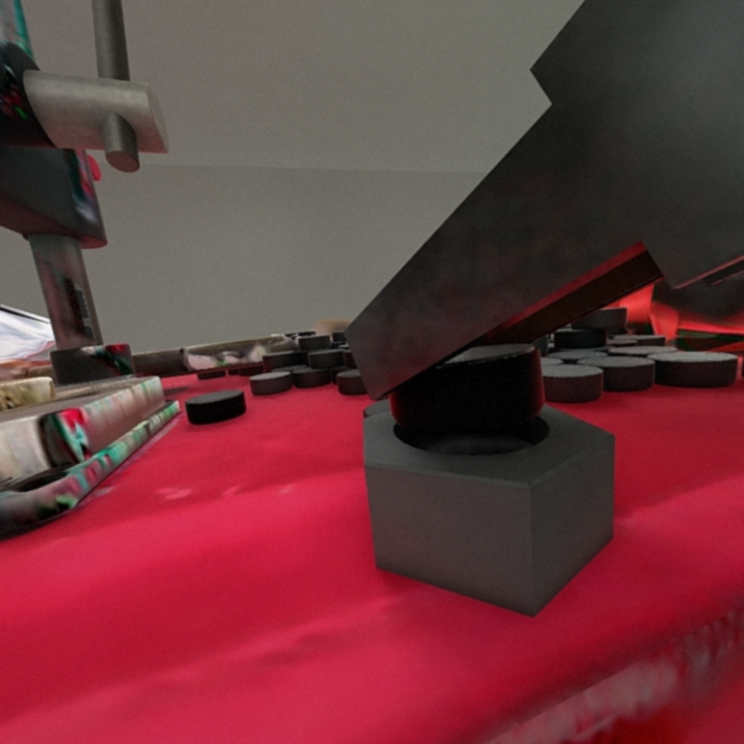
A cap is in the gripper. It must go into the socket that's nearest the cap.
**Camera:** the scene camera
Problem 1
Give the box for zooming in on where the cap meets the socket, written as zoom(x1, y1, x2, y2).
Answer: zoom(320, 250, 630, 560)
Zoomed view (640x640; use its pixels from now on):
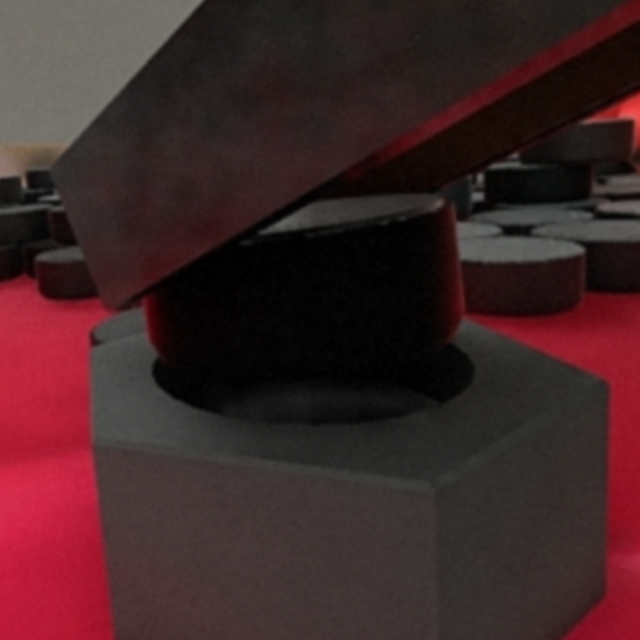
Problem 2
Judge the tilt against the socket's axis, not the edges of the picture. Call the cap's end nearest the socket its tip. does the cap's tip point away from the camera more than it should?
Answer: no
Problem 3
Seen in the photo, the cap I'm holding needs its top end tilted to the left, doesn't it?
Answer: No
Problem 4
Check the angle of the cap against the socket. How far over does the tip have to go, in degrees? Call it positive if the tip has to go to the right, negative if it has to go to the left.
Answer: -4°
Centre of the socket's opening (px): (301, 359)
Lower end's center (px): (298, 333)
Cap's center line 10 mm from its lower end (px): (287, 250)
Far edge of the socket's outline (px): (299, 317)
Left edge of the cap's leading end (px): (155, 345)
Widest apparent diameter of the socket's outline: 321 px
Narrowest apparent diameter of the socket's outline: 106 px
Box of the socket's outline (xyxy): [152, 317, 473, 424]
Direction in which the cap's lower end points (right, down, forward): [0.16, 0.98, 0.10]
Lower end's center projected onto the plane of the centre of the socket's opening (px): (299, 359)
